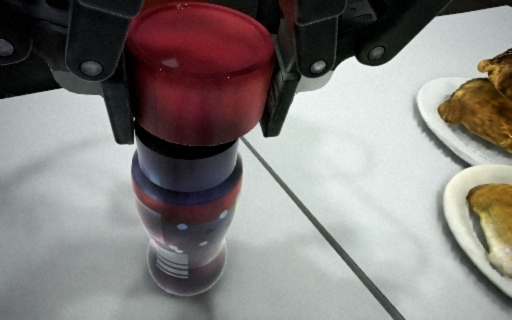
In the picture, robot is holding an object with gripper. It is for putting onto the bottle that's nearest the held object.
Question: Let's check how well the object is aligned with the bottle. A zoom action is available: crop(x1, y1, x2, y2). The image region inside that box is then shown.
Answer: crop(100, 0, 350, 250)
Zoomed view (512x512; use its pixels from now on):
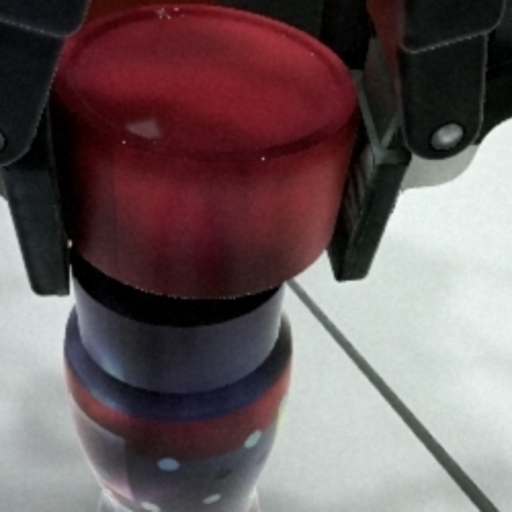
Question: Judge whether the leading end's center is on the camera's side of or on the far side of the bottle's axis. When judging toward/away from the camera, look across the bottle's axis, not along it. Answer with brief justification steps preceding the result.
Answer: Leading end at (202, 204), bottle at (183, 251)
Gap along the axis ≈ 8.5 mm
Pushed straight on, it lands at (201, 239)
Its miss has a component of 12.3 px away from the camera
Scale that way ≈ 3.2 px/mm
Offset = 12.3 / 3.2 = 3.8 mm
=> far side
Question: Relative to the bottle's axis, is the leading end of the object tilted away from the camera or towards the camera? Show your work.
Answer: If it were straight, the object would be seen about 54° from end-on
It's seen about 52° from end-on
Its top leans 54 - 52 = 2° towards the camera, so its leading end points away from the camera
=> away
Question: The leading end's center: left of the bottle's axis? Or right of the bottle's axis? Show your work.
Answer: Leading end at (202, 204), bottle at (183, 251)
Gap along the axis ≈ 8.5 mm
Pushed straight on, it lands at (201, 239)
Its miss has a component of 18.1 px right
Scale that way ≈ 5.16 px/mm
Offset = 18.1 / 5.16 = 3.5 mm
=> right
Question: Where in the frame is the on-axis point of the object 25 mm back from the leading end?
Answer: (210, 84)
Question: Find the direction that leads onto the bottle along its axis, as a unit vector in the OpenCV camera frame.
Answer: [-0.14, 0.70, 0.70]
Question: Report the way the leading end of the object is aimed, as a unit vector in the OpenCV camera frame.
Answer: [-0.17, 0.67, 0.72]
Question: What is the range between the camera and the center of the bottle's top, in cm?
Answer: 14.1 cm
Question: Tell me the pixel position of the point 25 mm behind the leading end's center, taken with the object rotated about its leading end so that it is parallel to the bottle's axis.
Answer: (207, 80)
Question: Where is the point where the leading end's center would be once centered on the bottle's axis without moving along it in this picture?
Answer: (183, 215)
